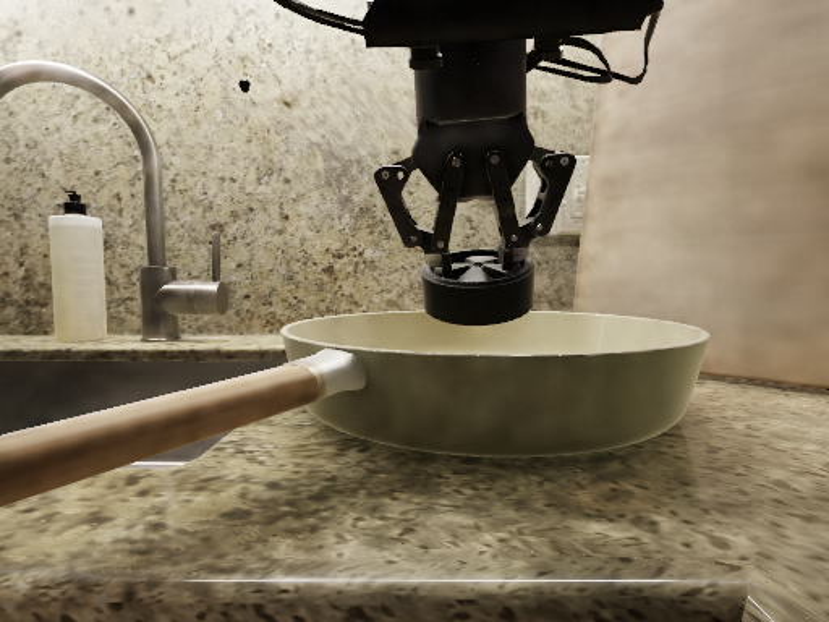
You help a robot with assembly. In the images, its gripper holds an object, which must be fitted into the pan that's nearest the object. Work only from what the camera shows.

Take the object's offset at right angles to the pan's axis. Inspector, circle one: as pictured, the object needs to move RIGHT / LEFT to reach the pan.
Right
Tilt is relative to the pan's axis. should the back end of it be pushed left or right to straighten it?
right
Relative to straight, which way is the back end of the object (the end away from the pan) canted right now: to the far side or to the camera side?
Camera side
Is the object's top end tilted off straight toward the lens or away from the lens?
Toward the lens, 20.4 degrees.
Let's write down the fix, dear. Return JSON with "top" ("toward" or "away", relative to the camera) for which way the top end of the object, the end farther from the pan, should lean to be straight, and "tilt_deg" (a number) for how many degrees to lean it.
{"top": "away", "tilt_deg": 20.4}
